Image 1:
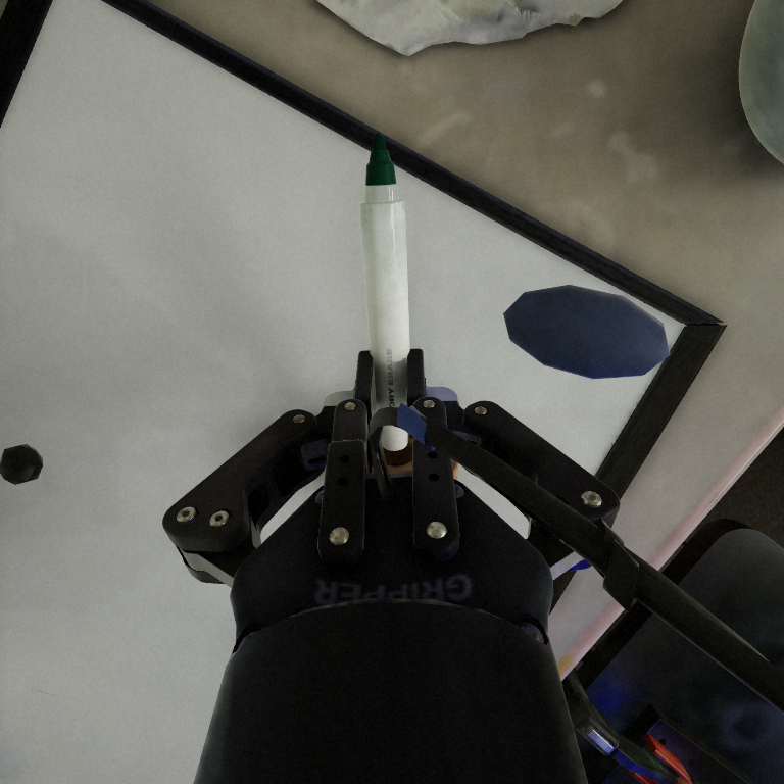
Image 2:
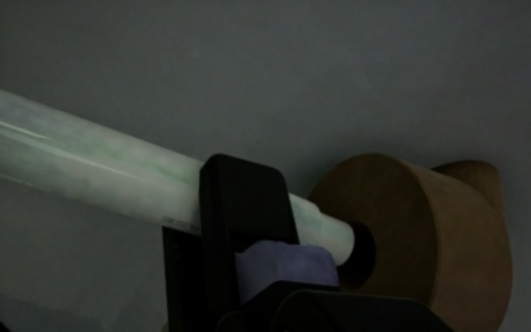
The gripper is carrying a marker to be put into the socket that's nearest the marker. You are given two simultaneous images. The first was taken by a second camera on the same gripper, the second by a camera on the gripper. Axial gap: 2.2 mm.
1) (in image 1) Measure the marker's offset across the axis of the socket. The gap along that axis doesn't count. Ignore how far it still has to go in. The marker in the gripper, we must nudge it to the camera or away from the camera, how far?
To the camera, 3 mm.
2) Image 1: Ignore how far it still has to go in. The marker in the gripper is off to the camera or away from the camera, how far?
Away from the camera, 3 mm.
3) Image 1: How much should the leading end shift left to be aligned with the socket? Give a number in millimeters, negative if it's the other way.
0
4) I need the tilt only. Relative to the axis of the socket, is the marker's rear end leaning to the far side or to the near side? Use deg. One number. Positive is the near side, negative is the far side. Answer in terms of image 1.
-6
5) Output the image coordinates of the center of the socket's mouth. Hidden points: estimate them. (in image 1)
[396, 452]
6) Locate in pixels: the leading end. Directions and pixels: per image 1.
[394, 444]
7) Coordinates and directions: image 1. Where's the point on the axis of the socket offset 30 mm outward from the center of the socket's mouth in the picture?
[393, 403]
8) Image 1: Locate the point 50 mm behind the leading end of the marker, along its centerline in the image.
[389, 352]
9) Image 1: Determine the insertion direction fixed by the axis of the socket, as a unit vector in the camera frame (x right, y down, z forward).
[0.05, 0.82, 0.56]
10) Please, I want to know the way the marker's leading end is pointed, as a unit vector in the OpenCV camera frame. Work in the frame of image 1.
[0.05, 0.88, 0.47]
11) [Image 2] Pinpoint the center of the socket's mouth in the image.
[350, 255]
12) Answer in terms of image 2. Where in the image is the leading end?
[340, 244]
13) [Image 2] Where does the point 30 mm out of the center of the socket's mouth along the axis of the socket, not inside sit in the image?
[264, 238]
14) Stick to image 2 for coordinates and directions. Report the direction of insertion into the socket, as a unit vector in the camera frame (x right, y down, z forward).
[0.83, 0.24, 0.51]
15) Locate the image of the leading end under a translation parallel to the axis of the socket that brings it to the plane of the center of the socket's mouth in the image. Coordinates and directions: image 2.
[346, 245]
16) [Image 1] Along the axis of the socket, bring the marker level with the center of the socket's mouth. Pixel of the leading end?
[394, 447]
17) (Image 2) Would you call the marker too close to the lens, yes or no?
No
